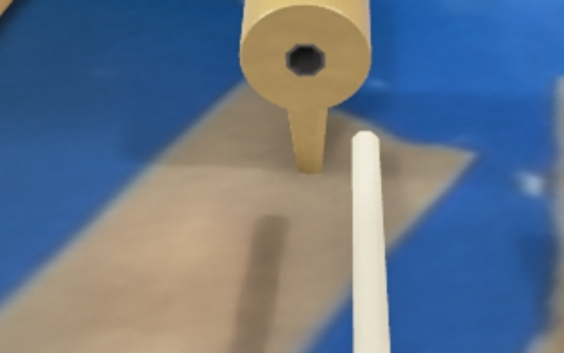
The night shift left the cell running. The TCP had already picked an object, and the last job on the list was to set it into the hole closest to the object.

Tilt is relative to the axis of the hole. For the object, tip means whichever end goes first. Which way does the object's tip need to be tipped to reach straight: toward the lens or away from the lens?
Toward the lens, by 6°.

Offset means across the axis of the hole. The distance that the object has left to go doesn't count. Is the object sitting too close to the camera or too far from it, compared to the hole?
Too far

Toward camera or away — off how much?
9 mm away from the camera.

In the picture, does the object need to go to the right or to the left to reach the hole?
It needs to go to the left.
